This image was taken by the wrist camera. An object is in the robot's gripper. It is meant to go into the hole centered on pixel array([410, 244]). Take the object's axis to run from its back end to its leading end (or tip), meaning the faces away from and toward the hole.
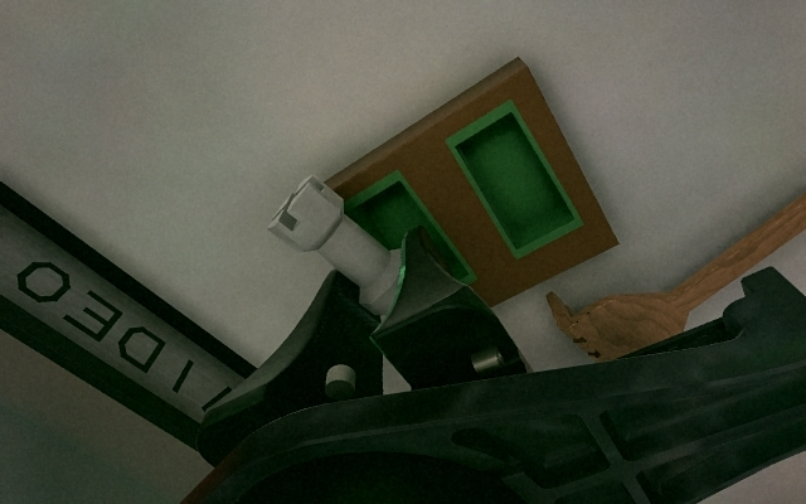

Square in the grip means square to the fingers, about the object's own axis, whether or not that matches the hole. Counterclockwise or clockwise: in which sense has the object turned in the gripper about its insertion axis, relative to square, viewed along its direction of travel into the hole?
Counterclockwise

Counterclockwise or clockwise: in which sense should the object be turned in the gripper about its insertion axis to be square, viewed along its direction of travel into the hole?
Clockwise

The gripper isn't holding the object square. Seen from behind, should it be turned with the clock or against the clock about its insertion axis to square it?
It should be turned with the clock.

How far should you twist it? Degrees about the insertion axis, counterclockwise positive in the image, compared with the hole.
-13

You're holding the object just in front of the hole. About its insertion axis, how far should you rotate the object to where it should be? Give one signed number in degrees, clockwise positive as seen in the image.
+13°

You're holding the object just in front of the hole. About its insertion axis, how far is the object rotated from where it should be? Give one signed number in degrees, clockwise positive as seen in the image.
-13°

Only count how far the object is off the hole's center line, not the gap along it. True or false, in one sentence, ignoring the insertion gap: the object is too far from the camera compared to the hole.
False, it is not too far from the camera.

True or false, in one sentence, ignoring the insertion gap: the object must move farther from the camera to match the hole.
True, it must move farther from the camera.

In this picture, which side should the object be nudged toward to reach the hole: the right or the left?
It should be nudged toward the right.

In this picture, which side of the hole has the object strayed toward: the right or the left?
It has strayed toward the left.
